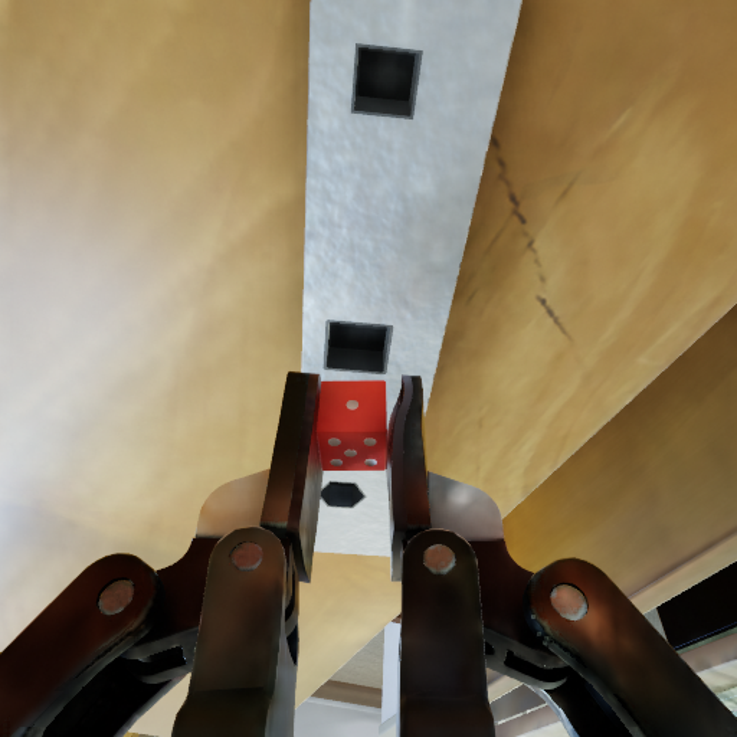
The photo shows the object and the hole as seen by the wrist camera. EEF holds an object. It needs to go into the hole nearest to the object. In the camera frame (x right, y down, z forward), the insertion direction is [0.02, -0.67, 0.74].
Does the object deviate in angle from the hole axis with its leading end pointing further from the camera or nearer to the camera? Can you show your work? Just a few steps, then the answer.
If it were straight, the object would be seen about 46° from end-on
It's seen about 50° from end-on
Its back end leans 50 - 46 = 4° further from the camera, so its leading end points nearer to the camera
Answer: Nearer
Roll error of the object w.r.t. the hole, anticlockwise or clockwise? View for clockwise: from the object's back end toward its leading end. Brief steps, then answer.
Across its leading end, its midline runs from x=322, y=400 to x=385, y=400
Matched to the hole, that would run from x=322, y=398 to x=385, y=402
So it's rolled about 6° anticlockwise
Answer: Anticlockwise
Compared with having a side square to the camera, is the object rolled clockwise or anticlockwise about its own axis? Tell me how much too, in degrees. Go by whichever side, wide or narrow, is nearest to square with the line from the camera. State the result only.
3° anticlockwise
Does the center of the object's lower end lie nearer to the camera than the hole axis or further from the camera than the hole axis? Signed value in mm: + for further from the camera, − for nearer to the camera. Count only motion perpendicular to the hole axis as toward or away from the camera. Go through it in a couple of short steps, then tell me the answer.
Leading end at x=354, y=400, hole at x=357, y=348
Gap along the axis ≈ 21.9 mm
Pushed straight in, it lands at x=357, y=338
Its miss has a component of 9.3 px nearer to the camera
Scale that way ≈ 3.01 px/mm
Offset = 9.3 / 3.01 = 3.1 mm
Answer: -3.1
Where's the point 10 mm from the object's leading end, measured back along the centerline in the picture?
x=353, y=436
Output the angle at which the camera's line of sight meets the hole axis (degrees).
40
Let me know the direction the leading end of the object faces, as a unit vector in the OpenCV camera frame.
[0.01, -0.72, 0.69]
